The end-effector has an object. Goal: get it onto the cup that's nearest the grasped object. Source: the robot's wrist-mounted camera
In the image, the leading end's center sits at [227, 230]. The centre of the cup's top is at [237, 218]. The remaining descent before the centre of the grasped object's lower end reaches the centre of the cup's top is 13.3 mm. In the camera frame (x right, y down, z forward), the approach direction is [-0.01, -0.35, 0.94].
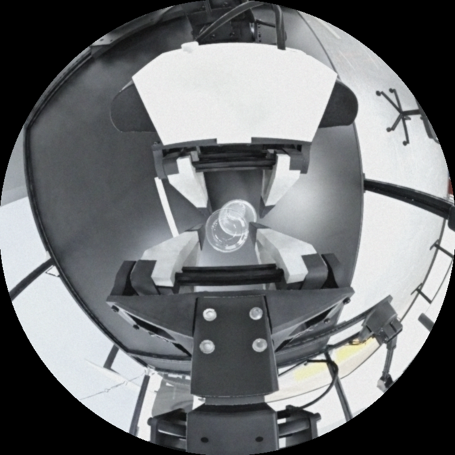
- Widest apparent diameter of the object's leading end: 44 px
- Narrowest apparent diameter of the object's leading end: 43 px
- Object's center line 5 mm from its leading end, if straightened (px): [227, 232]
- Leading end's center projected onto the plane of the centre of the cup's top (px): [226, 226]
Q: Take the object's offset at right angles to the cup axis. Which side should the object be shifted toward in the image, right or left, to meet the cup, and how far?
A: Right, 13.2 mm
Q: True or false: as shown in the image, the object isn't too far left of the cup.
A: False
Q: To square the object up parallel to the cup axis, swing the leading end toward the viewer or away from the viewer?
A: Toward
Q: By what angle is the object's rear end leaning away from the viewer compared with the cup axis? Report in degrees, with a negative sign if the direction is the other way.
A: -18
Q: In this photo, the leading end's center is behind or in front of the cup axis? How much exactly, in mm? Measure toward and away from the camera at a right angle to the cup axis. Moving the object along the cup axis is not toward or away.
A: 7.5 mm behind
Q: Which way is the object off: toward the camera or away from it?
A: Away from the camera, 7.5 mm.
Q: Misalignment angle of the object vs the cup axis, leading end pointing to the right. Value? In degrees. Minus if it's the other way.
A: -2
